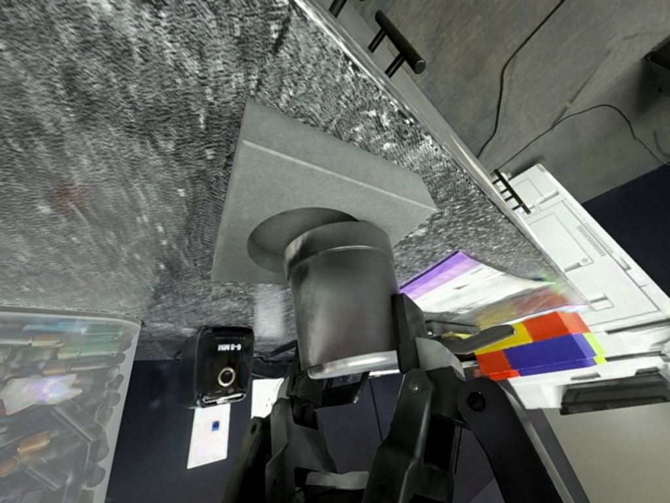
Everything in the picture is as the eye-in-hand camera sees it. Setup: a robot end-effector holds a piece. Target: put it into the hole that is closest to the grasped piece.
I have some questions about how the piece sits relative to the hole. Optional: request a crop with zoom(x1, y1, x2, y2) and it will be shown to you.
zoom(150, 110, 440, 400)
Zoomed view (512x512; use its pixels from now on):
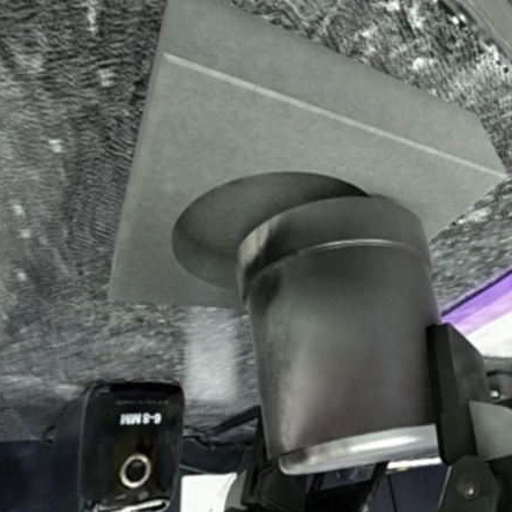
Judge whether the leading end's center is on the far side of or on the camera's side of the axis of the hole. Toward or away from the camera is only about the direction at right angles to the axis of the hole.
Far side
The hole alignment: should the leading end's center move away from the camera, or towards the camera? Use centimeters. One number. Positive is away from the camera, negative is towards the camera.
-0.84
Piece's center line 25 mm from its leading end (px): (342, 315)
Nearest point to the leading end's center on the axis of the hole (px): (282, 252)
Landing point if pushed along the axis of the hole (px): (329, 249)
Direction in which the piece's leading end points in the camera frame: [-0.15, -0.85, 0.51]
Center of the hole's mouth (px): (281, 244)
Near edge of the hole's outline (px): (264, 173)
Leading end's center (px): (331, 256)
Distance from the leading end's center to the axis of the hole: 2.02 cm
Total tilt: 1°
